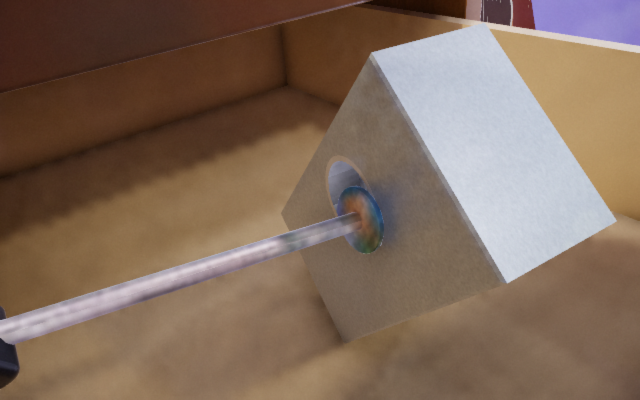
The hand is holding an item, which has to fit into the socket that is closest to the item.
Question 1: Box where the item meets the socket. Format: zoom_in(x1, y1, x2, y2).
zoom_in(170, 30, 540, 400)
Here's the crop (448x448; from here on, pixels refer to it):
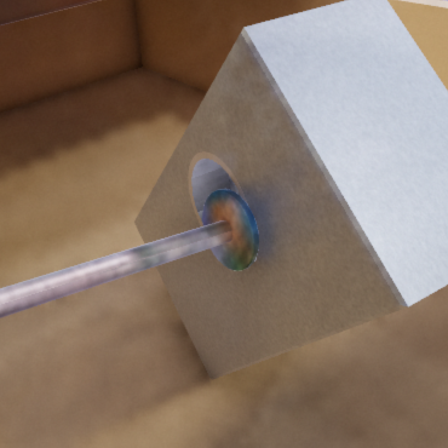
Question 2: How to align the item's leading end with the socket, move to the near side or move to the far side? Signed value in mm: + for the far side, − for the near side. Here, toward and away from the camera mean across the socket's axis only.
7.2
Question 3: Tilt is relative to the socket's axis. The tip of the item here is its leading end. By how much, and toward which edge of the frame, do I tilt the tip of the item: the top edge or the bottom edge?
4° toward the top edge
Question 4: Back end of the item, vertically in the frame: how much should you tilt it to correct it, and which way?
4°, down
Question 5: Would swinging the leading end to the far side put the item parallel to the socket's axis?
No
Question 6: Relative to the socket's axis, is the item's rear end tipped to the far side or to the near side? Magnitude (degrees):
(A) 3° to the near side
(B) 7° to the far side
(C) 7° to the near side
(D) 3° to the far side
C
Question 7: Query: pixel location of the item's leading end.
(232, 228)
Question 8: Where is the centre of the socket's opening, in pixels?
(218, 207)
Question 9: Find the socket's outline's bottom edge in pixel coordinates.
(238, 254)
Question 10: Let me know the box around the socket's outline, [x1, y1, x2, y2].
[191, 158, 248, 254]
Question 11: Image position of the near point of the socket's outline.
(241, 196)
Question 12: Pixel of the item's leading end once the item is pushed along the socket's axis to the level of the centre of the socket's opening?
(241, 225)
